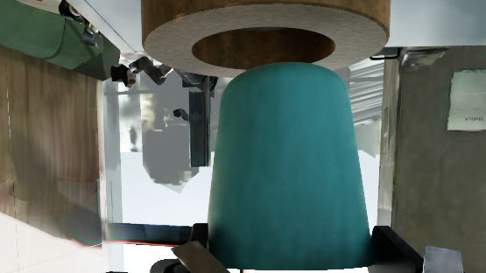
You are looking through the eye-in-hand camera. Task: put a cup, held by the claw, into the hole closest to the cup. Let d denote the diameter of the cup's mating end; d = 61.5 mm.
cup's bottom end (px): (282,81)
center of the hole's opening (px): (262,52)
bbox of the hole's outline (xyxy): [191, 26, 335, 70]
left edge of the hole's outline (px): (192,54)
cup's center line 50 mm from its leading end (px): (284,187)
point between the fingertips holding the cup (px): (287,236)
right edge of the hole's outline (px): (334,49)
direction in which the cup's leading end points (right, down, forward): [-0.01, -1.00, 0.05]
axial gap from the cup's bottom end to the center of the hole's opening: 14.3 mm
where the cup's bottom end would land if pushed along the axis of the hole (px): (283,49)
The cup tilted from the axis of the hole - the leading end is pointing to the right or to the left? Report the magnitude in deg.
left, 1.3°
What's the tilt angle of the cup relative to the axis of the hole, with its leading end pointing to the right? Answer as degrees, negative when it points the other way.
-1.3
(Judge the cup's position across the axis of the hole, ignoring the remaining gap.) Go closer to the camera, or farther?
Farther.
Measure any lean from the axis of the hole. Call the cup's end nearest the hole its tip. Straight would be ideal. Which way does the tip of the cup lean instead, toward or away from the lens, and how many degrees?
Away from the lens, 9.4°
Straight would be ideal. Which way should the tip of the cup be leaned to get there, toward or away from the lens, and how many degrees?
Toward the lens, 9.4°
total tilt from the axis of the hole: 9.5°
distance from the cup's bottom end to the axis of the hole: 10.3 mm
